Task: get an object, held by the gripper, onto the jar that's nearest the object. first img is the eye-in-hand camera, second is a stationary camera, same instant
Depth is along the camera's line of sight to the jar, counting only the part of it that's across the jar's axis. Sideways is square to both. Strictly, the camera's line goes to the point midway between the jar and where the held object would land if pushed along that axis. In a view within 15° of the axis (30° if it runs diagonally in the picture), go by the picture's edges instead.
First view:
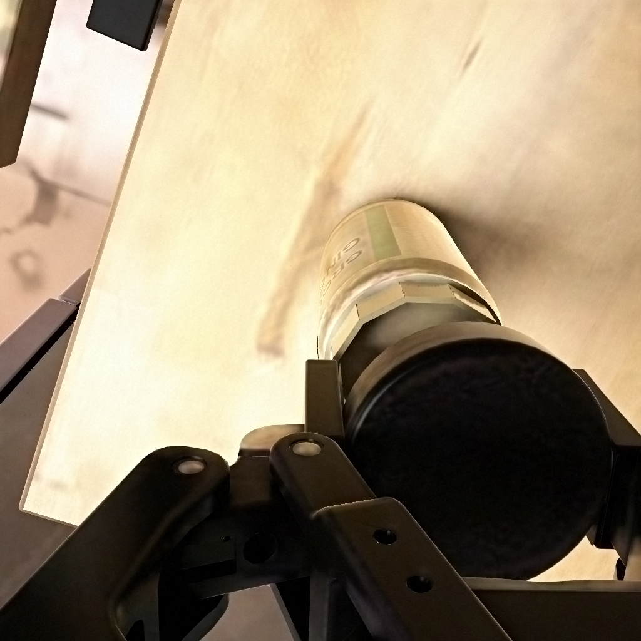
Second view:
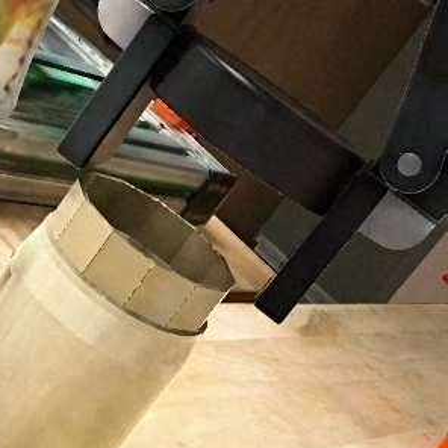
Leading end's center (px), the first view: (460, 441)
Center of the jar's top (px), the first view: (422, 384)
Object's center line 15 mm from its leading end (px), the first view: (478, 472)
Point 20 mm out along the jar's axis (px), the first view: (436, 426)
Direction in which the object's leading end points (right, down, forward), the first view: [-0.02, -0.21, 0.98]
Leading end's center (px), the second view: (237, 151)
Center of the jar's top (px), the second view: (157, 230)
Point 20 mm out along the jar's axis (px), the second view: (208, 159)
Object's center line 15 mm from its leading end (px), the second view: (279, 95)
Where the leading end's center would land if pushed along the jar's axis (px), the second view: (170, 241)
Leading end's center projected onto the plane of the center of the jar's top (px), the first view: (439, 386)

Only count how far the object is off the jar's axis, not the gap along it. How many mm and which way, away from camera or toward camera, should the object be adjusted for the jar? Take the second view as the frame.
0.8 mm away from the camera.

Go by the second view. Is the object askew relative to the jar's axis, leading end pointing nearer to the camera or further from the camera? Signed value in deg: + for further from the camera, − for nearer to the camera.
-7

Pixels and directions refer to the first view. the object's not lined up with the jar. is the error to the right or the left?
to the right

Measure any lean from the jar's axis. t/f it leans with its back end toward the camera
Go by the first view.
true

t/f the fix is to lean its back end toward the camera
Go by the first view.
false
